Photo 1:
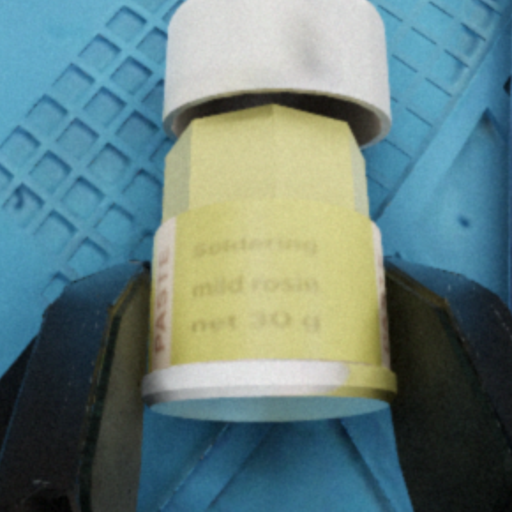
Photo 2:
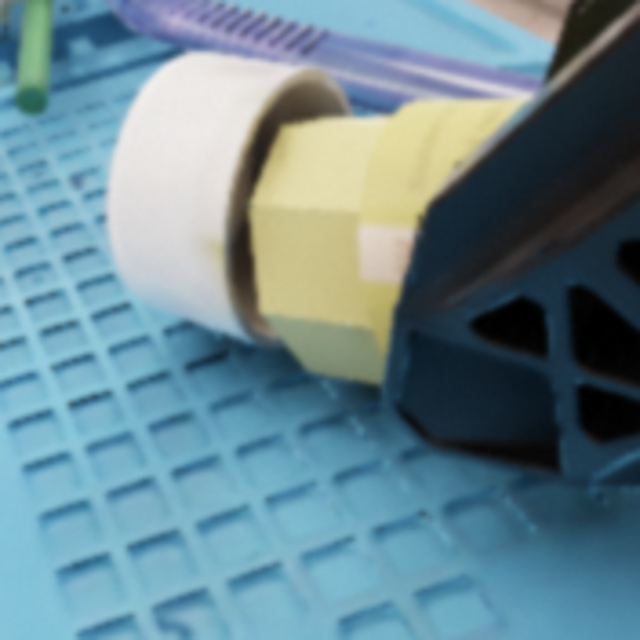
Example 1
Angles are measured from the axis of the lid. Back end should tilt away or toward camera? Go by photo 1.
away

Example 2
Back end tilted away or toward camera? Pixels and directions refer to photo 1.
toward

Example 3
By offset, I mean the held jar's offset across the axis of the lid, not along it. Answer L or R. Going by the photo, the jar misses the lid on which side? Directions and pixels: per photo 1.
L

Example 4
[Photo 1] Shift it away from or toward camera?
Toward
